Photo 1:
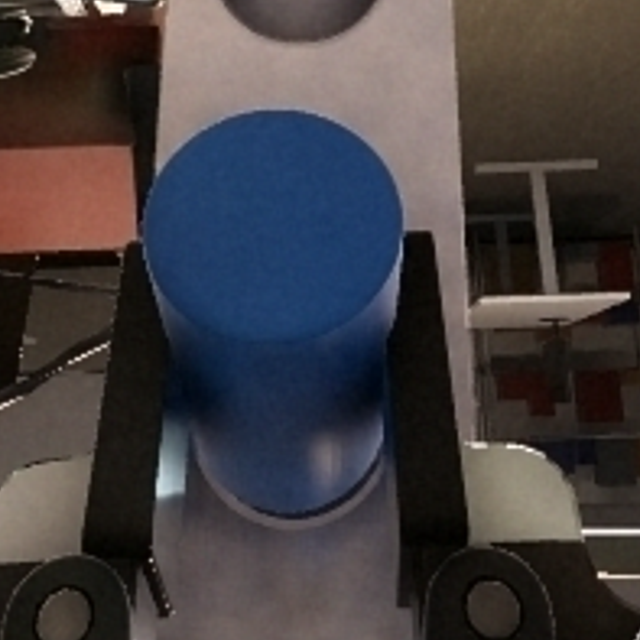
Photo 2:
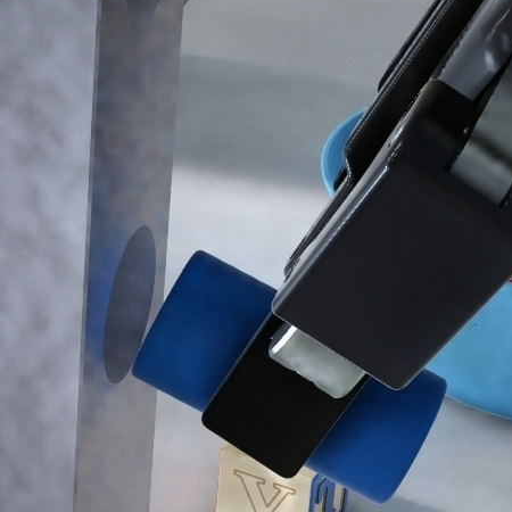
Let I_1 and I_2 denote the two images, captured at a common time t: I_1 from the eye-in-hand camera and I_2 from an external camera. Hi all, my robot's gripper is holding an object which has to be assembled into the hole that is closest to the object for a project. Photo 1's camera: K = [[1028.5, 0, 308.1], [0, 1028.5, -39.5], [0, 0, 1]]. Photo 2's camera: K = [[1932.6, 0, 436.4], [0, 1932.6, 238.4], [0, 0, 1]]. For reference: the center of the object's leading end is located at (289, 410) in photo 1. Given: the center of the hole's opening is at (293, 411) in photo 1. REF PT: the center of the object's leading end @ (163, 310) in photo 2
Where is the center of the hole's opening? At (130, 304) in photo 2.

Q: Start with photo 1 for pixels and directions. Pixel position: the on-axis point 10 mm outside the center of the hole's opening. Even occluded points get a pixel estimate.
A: (292, 411)
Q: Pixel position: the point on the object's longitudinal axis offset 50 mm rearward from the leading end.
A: (275, 245)
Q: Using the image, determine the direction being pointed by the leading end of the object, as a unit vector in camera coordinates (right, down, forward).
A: [0.02, 0.69, 0.72]
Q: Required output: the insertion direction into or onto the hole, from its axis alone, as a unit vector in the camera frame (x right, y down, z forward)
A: [0.00, 0.40, 0.92]
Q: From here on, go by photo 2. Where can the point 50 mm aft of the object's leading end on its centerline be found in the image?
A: (382, 426)
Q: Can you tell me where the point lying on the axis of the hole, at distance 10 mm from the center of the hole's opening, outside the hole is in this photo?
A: (178, 313)
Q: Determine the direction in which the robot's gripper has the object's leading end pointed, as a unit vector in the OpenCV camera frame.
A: [-0.88, -0.47, -0.05]
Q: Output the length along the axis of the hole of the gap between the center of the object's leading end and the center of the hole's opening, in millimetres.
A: 7 mm
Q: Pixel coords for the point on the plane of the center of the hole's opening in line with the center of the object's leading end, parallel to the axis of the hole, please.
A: (131, 304)
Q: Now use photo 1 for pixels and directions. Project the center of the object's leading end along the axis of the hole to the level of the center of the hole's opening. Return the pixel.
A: (290, 410)
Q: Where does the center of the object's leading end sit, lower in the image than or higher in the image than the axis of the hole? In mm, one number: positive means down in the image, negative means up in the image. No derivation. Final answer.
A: 0
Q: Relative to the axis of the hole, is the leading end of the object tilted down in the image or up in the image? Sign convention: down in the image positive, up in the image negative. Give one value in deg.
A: 20.1
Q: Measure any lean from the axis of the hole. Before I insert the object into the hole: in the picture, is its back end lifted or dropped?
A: Lifted
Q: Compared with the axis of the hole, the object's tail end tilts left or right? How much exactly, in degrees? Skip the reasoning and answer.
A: left, 1.1°
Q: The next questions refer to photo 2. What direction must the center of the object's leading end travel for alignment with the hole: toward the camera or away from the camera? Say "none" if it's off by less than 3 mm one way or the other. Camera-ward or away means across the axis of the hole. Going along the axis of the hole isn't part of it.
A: none
